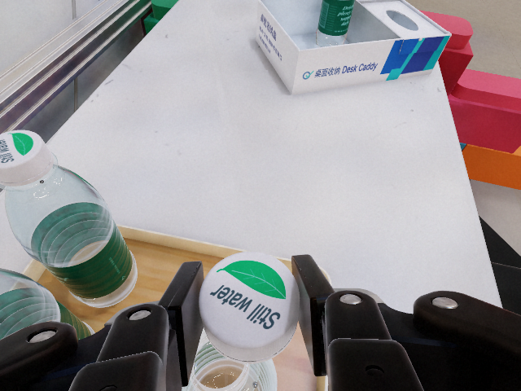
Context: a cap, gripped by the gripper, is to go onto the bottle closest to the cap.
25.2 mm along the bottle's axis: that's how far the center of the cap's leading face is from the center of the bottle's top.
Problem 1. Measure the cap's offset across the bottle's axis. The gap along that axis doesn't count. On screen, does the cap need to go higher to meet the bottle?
No

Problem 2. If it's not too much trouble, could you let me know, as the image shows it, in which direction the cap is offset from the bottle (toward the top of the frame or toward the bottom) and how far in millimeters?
Toward the top of the frame, 8.9 mm

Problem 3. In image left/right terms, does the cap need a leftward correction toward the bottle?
Yes

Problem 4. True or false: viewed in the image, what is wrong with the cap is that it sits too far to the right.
True

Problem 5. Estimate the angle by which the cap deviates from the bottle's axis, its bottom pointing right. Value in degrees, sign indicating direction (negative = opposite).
4

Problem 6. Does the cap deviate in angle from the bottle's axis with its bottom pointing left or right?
Right

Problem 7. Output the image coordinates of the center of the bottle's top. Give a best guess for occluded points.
[218, 356]

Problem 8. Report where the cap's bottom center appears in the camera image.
[250, 312]

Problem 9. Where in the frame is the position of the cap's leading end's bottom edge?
[249, 364]

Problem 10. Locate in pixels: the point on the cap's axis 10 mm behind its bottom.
[249, 300]

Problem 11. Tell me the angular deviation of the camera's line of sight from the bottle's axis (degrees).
12

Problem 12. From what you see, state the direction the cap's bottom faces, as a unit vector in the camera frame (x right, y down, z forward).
[0.01, 0.65, 0.76]

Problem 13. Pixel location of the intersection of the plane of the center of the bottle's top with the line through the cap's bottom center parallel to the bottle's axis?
[248, 332]

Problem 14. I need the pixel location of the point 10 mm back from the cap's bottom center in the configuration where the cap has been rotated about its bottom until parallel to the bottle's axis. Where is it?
[252, 302]
